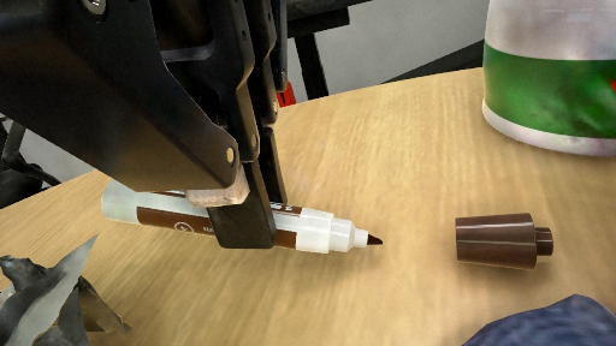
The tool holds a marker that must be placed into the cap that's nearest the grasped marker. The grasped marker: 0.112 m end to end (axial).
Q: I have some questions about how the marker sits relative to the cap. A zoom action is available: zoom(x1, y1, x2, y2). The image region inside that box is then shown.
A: zoom(260, 120, 470, 330)
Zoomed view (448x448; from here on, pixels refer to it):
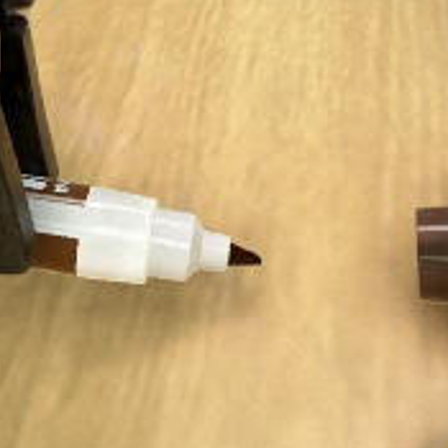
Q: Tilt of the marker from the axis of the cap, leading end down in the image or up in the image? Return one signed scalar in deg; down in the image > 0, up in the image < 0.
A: 8
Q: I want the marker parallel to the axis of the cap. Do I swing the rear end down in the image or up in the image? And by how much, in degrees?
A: Down, 8 degrees
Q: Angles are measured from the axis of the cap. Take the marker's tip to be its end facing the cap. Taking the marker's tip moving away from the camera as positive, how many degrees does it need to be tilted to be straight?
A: -17°
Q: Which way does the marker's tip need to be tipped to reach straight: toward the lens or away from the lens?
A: Toward the lens, by 17°.
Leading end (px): (262, 260)
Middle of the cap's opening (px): (417, 254)
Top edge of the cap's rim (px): (415, 212)
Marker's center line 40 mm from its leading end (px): (49, 225)
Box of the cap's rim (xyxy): [415, 212, 419, 296]
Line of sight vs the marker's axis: 83 degrees
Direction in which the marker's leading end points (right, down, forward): [0.98, 0.14, -0.11]
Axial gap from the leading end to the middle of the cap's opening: 26.4 mm
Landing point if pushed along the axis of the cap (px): (418, 264)
